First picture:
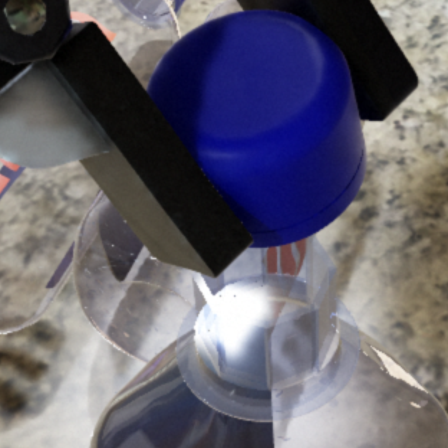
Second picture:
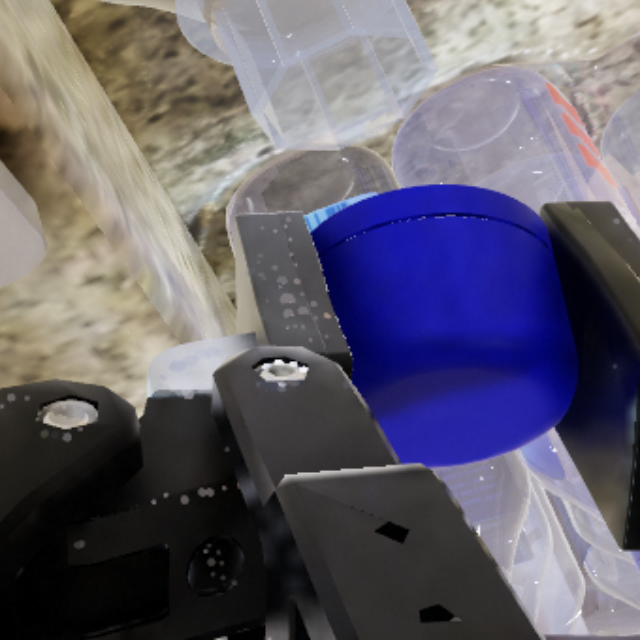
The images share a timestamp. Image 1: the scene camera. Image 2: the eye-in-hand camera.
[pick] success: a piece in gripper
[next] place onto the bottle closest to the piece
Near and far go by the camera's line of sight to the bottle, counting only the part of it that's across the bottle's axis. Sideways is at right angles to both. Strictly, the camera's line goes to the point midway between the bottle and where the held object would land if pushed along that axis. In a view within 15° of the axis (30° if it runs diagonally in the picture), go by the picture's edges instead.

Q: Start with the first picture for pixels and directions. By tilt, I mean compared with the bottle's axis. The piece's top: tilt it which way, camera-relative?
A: Away from the camera.
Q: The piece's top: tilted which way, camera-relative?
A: Toward the camera.
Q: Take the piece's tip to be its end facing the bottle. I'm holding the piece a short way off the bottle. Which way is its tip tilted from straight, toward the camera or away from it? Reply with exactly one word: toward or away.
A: away
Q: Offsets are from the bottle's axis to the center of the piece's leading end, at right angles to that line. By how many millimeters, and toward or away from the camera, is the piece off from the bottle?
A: 0.9 mm toward the camera.
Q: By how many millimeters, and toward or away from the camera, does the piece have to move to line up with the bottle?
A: 0.9 mm away from the camera.
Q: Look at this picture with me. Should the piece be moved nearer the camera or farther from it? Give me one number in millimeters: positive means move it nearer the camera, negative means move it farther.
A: -0.9 mm
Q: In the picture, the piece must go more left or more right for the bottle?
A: More left
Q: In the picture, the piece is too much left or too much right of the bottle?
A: Too much right
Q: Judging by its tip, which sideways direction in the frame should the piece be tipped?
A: Left
